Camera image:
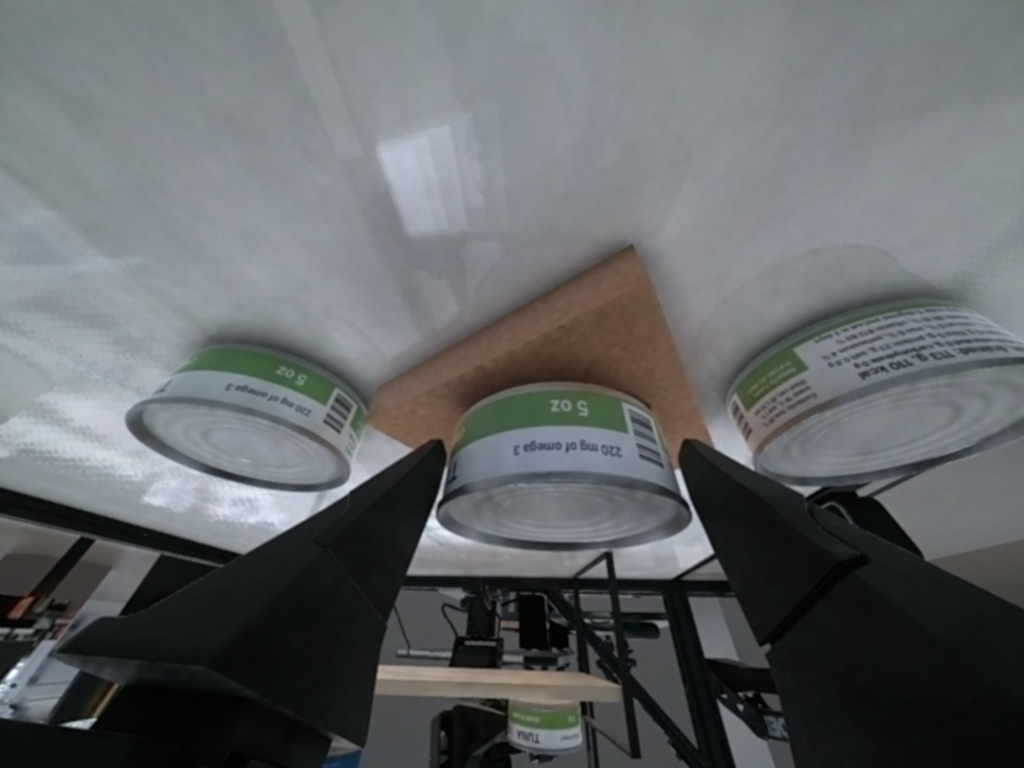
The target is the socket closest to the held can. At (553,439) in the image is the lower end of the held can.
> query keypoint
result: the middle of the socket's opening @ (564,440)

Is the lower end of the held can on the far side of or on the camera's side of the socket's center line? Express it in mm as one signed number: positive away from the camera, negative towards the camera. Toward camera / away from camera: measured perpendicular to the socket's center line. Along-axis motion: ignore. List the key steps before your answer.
Leading end at (553,439), socket at (564,440)
Gap along the axis ≈ 8.2 mm
Pushed straight in, it lands at (552,423)
Its miss has a component of 17.6 px towards the camera
Scale that way ≈ 1.14 px/mm
Offset = 17.6 / 1.14 = 15.4 mm
=> -15.4
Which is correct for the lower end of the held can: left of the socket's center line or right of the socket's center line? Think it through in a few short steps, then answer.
Leading end at (553,439), socket at (564,440)
Gap along the axis ≈ 8.2 mm
Pushed straight in, it lands at (552,423)
Its miss has a component of 11.4 px left
Scale that way ≈ 2.19 px/mm
Offset = 11.4 / 2.19 = 5.2 mm
=> left
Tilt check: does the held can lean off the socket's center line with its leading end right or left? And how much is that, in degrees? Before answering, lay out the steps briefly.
Leading end at (553,439)
30 mm back along its center line: (557,513)
If it were straight, that would be at (558,512)
The difference has a component of 1.1 px left
At about 2.78 px/mm, that's 1.1 / 2.78 = 0.4 mm
Its rear end leans asin(0.4 / 30) = 1° that way, so its leading end points right
=> 1° right
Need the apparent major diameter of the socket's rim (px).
184
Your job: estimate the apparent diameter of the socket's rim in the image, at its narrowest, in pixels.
94
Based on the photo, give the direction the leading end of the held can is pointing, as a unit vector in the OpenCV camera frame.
[0.04, -0.78, 0.63]
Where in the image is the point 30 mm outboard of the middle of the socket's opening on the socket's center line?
(571,503)
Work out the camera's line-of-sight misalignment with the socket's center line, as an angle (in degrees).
60
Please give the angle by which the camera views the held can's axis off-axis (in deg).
62
